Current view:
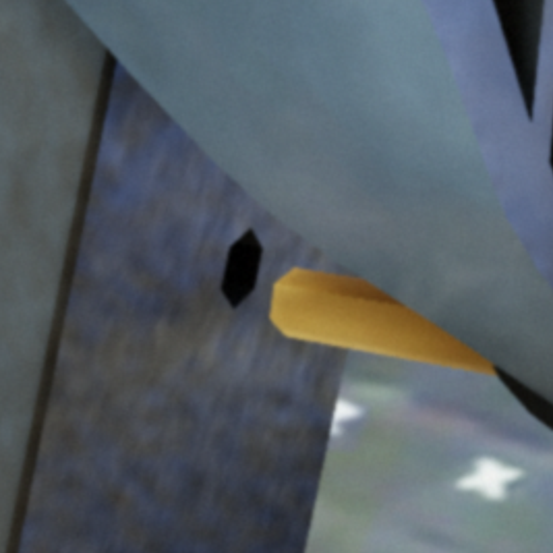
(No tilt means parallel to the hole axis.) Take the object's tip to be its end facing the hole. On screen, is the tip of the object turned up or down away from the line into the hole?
down

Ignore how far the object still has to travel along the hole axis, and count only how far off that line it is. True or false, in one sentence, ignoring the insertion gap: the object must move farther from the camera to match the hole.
False, it must not move farther from the camera.

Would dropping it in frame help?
No

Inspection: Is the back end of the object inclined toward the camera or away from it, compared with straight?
The back end is inclined 11° toward the camera.

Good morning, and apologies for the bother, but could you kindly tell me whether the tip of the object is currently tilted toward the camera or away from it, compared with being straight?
Away
